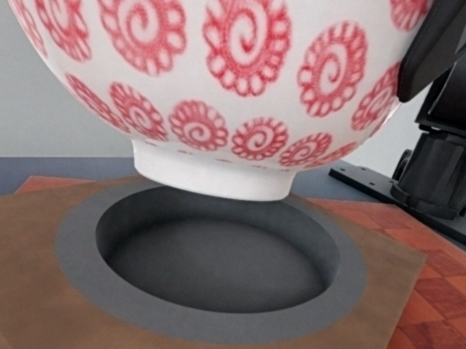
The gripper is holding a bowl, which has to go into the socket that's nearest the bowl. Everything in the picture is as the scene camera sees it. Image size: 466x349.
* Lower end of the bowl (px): (216, 180)
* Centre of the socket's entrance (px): (229, 229)
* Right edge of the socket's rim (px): (336, 244)
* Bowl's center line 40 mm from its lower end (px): (234, 45)
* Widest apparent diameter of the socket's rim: 247 px
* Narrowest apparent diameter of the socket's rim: 125 px
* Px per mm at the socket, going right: 2.8
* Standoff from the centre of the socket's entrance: 16.4 mm
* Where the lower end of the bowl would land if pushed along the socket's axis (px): (211, 222)
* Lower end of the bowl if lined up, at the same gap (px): (235, 187)

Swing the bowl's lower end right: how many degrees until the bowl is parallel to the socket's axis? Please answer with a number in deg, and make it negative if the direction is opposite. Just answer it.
1

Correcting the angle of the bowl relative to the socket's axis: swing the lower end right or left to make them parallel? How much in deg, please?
Right, 1°

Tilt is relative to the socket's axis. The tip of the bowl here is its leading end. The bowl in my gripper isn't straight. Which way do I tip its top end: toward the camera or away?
Toward the camera.

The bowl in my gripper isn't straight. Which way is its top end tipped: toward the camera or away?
Away from the camera.

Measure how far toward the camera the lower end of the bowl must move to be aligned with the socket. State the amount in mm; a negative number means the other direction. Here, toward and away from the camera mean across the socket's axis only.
3.0

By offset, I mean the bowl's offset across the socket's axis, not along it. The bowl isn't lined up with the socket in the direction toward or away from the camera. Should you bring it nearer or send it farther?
Nearer
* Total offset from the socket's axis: 7.5 mm
